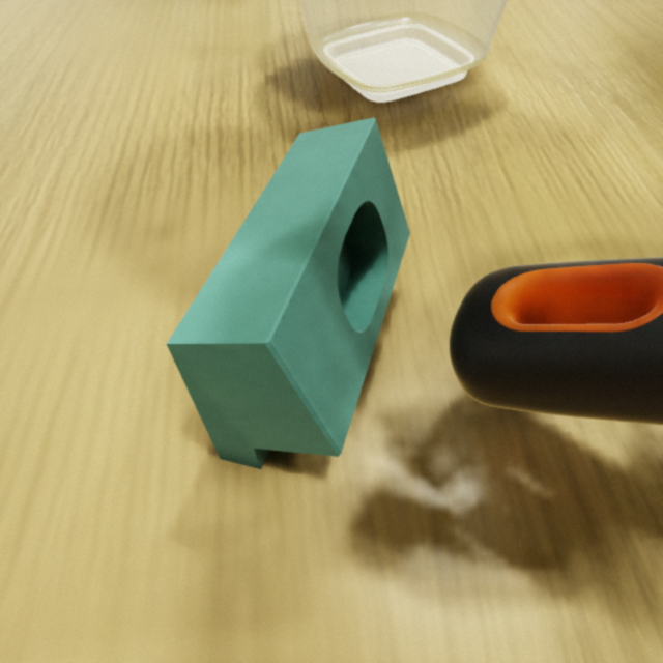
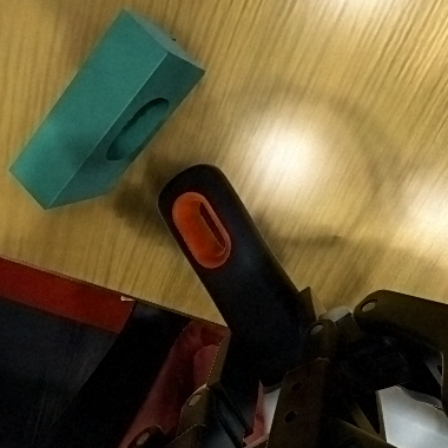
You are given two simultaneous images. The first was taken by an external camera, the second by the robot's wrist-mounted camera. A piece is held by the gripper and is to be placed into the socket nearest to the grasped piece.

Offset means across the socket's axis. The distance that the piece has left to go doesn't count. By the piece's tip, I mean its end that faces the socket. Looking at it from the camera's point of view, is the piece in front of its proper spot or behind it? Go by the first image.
behind

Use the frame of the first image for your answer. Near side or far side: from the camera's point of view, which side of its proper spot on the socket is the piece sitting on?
Far side

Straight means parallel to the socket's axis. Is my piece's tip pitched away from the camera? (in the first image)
Yes.

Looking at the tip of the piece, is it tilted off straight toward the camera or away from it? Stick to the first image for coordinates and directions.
Away

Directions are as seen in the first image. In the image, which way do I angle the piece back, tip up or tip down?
Tip down

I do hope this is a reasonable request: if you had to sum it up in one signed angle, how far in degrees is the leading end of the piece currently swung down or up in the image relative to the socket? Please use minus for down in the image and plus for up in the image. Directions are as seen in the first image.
+5°

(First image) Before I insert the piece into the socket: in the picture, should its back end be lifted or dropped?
Lifted

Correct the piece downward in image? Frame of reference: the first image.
No

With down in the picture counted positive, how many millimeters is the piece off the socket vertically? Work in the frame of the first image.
18 mm

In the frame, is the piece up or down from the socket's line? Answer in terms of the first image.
It's down from the line in the frame.
